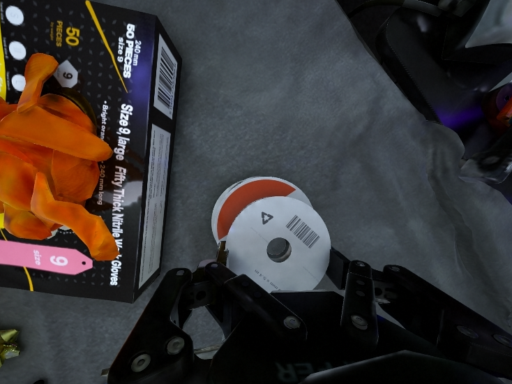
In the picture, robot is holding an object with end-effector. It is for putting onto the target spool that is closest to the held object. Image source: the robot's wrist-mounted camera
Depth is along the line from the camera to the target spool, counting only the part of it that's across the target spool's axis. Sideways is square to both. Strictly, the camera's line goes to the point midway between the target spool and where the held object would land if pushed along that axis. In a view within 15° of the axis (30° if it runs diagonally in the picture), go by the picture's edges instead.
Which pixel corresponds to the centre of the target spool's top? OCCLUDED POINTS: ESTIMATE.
(265, 228)
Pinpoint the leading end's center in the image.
(274, 243)
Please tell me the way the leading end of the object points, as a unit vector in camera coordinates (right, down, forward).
[-0.07, -0.01, 1.00]
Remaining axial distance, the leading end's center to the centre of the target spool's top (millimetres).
Hard to tell at this size: about 13 to 31 mm. A closer look would help.
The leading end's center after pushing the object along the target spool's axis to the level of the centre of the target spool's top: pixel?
(271, 236)
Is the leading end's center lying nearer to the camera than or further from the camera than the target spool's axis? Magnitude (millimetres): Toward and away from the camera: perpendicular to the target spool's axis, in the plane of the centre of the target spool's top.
Further, 10.1 mm
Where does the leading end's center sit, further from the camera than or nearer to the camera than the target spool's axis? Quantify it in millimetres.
Further, 10.1 mm
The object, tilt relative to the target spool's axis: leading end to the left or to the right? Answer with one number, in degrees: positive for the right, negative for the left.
-5
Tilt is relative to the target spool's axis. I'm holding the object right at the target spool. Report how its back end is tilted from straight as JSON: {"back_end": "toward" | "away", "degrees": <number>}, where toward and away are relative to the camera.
{"back_end": "toward", "degrees": 7}
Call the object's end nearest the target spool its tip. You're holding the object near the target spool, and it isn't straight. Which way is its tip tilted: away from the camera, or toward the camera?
away
